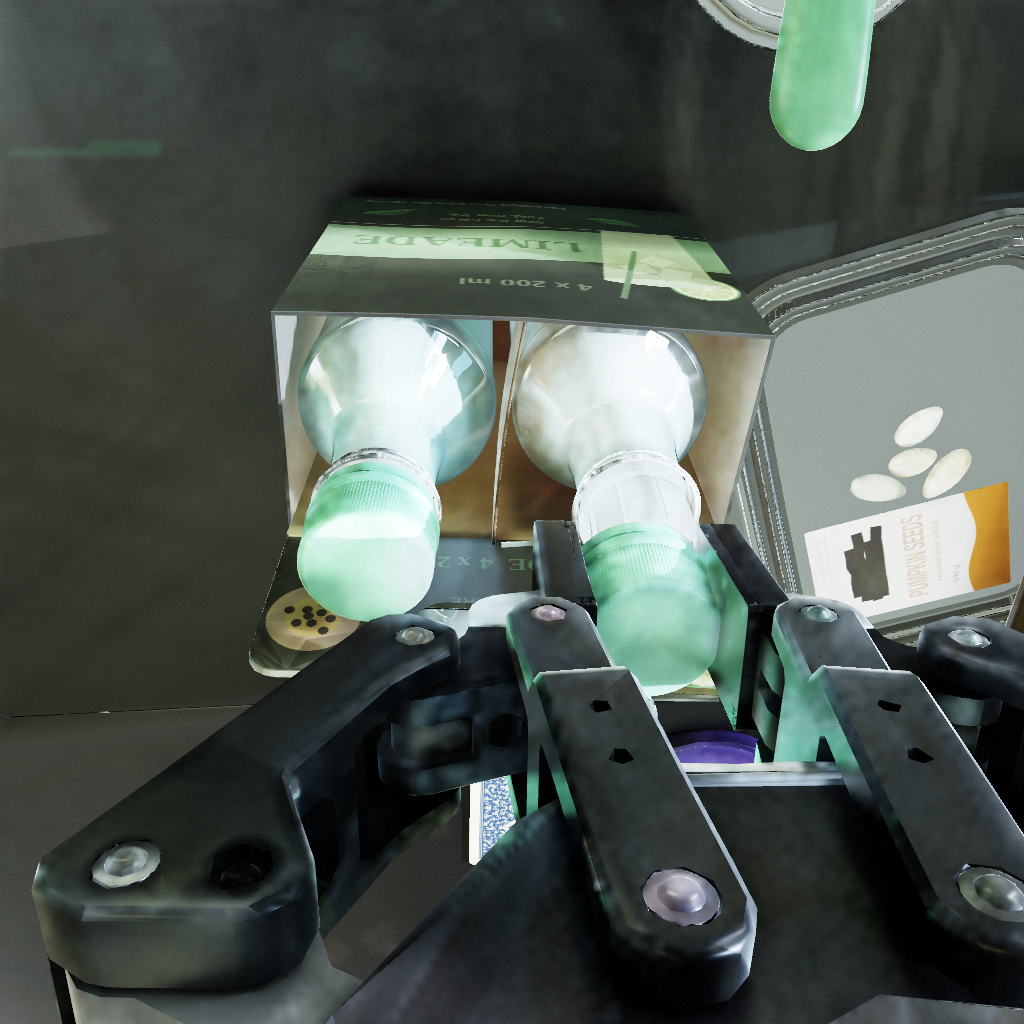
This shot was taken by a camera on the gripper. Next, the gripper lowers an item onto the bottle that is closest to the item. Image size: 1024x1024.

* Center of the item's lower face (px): [633, 578]
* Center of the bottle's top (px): [649, 562]
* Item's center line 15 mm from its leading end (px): [646, 628]
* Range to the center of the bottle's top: 17.2 cm
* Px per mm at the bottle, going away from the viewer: 4.3
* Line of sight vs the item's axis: 36 deg
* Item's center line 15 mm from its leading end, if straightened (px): [645, 630]
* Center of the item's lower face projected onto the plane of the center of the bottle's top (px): [631, 568]
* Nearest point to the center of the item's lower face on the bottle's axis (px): [652, 572]
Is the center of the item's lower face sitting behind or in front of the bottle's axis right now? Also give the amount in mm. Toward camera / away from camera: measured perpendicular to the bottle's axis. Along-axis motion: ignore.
Behind, 0.3 mm
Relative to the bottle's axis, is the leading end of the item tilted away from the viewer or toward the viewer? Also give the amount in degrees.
Away, 2 deg
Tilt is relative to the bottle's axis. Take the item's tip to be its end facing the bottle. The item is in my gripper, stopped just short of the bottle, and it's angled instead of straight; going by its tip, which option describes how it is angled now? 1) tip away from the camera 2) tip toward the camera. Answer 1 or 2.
1
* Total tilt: 2 deg
